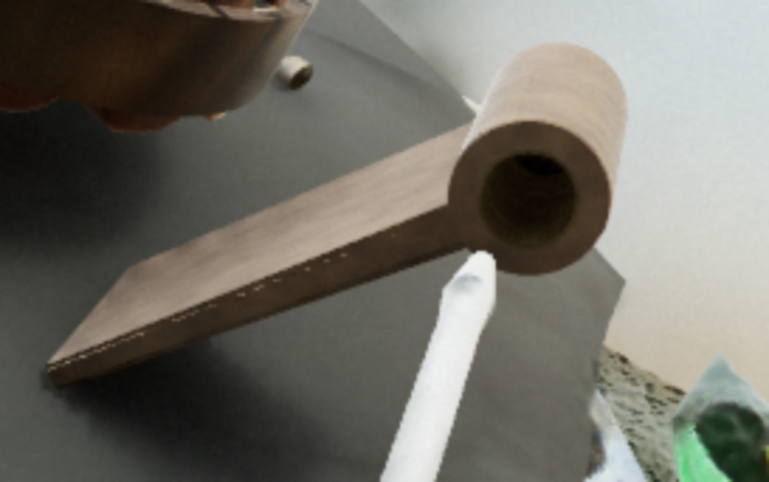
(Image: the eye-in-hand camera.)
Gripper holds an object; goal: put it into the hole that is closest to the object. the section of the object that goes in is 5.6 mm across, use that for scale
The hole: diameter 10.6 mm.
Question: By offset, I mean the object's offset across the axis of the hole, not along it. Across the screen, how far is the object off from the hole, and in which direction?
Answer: 2.6 mm to the left
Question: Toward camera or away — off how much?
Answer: 6.2 mm away from the camera.
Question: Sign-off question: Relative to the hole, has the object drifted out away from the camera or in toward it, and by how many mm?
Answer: Out away from the camera, 6.2 mm
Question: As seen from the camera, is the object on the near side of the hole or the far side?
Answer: far
